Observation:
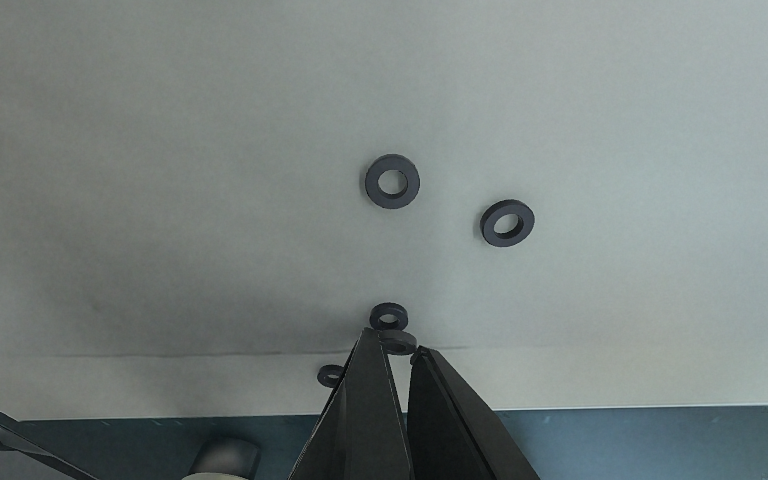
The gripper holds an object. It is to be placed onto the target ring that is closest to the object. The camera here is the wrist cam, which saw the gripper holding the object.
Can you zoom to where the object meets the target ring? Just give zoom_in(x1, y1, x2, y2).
zoom_in(350, 270, 450, 370)
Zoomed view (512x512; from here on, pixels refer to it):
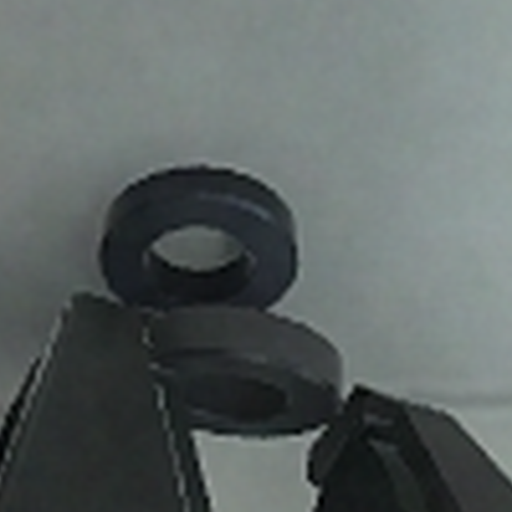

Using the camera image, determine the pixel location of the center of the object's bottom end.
(236, 350)

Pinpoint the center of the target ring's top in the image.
(199, 267)

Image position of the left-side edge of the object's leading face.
(130, 339)

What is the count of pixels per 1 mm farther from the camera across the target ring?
14.4

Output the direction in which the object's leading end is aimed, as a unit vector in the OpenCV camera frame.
[0.12, -0.73, 0.67]

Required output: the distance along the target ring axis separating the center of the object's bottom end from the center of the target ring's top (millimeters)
5

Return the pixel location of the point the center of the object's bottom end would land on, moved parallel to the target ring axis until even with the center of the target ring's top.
(234, 266)

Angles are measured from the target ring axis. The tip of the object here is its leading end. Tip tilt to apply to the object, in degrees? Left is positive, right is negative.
+6°

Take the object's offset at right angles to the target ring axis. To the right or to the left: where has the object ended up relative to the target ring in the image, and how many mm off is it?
To the right, 2 mm

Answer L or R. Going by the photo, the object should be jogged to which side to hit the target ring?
L

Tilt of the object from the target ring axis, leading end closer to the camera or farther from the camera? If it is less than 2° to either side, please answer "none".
Closer

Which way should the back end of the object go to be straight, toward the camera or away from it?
Toward the camera, by 15°.

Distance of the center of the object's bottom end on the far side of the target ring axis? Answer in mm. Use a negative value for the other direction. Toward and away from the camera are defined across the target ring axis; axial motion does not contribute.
0
